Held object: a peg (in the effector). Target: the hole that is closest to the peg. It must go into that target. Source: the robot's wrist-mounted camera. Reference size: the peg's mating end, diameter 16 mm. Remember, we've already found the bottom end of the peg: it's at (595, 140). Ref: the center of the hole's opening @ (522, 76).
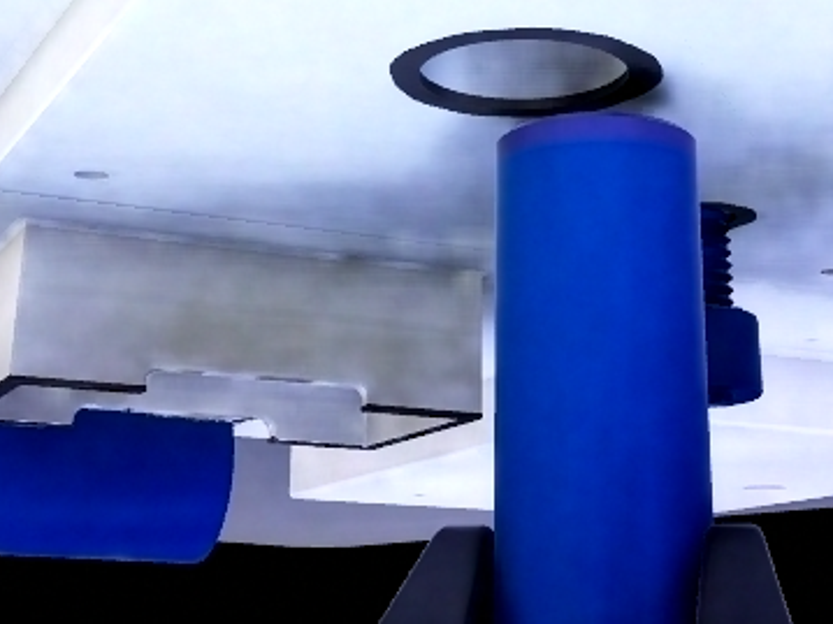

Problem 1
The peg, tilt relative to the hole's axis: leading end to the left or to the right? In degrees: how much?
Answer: 0°

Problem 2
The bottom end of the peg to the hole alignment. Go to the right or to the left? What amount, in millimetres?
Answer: 5.7 mm left

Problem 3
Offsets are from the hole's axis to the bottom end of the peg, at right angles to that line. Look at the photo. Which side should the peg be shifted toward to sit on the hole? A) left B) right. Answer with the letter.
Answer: A

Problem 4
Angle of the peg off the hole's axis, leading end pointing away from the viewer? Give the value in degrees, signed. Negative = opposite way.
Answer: 0
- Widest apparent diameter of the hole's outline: 209 px
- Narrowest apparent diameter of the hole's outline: 70 px
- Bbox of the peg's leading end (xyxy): [495, 109, 695, 169]
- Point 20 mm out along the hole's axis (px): (526, 322)
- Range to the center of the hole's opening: 13.9 cm
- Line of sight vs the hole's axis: 71°
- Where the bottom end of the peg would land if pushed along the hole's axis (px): (593, 75)
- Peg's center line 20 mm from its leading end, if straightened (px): (603, 395)
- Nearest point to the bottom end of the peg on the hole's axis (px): (523, 141)
